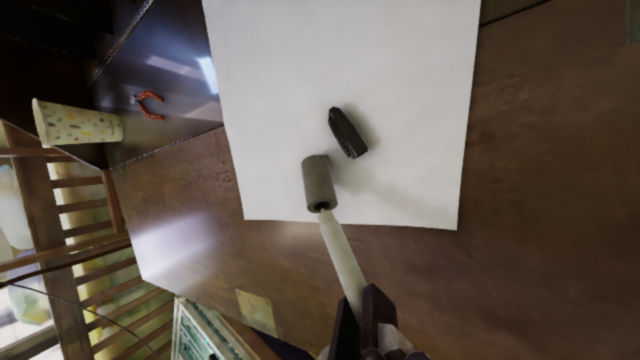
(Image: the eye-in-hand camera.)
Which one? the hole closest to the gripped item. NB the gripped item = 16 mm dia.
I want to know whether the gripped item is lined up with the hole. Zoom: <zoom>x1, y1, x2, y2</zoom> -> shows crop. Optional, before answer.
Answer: <zoom>280, 170, 390, 280</zoom>
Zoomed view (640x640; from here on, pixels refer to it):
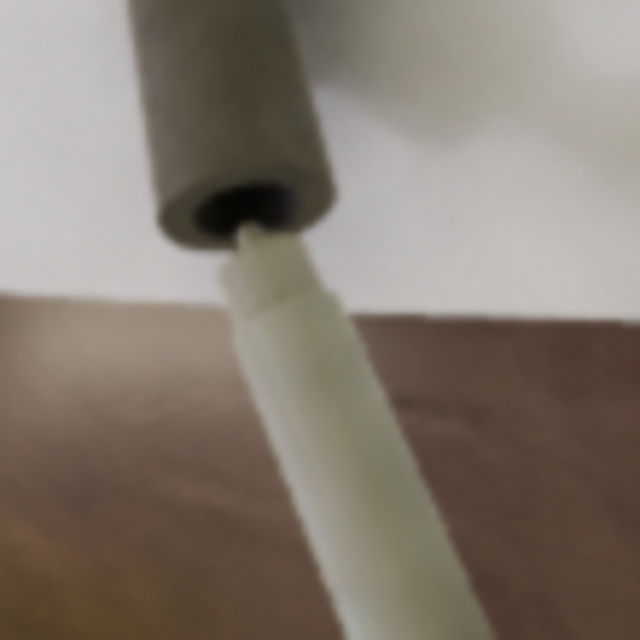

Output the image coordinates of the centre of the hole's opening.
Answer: [248, 211]

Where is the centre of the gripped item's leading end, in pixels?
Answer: [246, 224]

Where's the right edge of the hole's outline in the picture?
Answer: [303, 200]

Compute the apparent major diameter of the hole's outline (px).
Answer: 112

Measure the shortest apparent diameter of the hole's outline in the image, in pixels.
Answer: 52

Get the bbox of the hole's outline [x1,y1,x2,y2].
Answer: [193, 182, 303, 237]

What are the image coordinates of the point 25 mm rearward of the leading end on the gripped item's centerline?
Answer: [311, 380]

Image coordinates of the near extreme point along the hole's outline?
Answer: [243, 184]

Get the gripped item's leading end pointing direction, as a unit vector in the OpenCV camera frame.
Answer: [-0.34, -0.75, 0.57]

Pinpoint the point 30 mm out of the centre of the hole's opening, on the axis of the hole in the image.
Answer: [286, 408]

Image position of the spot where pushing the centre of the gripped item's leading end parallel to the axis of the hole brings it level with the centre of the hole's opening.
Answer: [242, 205]

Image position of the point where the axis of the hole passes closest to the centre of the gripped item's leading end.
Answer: [251, 230]

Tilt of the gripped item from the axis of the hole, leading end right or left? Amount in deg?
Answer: 11° left

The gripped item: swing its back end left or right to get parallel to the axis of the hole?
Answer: left
